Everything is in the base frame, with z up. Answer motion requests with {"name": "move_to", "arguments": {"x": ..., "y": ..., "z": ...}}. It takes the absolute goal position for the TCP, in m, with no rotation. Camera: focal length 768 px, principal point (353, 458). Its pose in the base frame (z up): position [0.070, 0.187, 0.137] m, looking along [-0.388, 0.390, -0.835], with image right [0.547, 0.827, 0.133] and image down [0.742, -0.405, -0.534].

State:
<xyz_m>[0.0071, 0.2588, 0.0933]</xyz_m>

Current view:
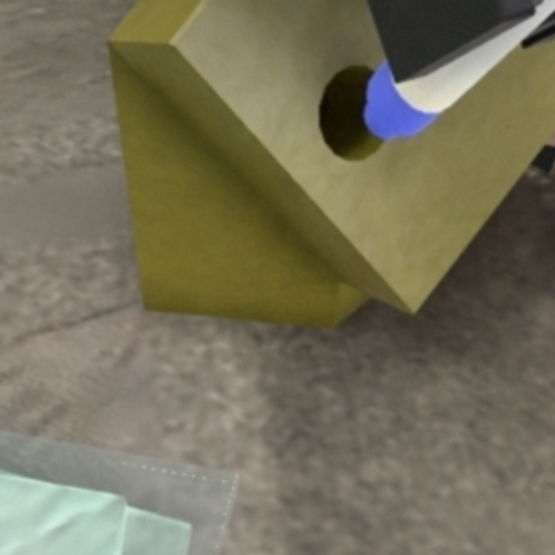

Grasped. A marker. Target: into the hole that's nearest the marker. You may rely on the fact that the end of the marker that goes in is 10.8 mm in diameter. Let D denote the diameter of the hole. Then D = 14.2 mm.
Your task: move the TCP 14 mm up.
{"name": "move_to", "arguments": {"x": 0.0071, "y": 0.2588, "z": 0.1073}}
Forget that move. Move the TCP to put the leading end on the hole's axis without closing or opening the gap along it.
{"name": "move_to", "arguments": {"x": 0.0071, "y": 0.2588, "z": 0.0933}}
